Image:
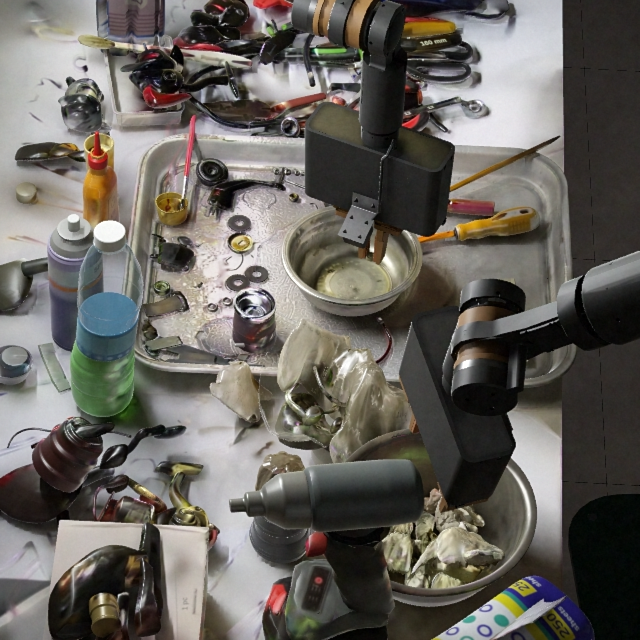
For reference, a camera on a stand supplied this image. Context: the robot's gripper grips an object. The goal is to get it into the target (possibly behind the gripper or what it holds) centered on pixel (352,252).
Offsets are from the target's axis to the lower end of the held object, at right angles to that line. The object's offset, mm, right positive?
19.2 mm
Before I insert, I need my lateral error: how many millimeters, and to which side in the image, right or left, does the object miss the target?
19.2 mm, right
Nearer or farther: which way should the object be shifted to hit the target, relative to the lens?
Farther
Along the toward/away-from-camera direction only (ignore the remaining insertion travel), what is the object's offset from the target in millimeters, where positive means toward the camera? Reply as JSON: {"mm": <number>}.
{"mm": 8.7}
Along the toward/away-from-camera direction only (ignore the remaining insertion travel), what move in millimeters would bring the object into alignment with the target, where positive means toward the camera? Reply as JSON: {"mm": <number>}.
{"mm": -8.7}
